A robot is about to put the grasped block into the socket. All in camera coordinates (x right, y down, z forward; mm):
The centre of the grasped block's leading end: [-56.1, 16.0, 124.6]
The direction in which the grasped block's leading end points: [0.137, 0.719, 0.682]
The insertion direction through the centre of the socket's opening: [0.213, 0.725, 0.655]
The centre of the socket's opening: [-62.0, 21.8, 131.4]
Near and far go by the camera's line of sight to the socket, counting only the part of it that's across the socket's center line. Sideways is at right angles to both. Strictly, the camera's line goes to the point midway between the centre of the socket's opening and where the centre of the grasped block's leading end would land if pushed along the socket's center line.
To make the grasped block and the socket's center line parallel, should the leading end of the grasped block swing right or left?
right

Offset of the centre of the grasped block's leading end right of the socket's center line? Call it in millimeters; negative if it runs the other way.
4.7

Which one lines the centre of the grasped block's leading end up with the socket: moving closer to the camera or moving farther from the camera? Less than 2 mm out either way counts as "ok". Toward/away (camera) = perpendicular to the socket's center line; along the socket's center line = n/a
farther

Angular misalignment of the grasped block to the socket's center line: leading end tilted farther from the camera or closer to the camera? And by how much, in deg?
4° farther
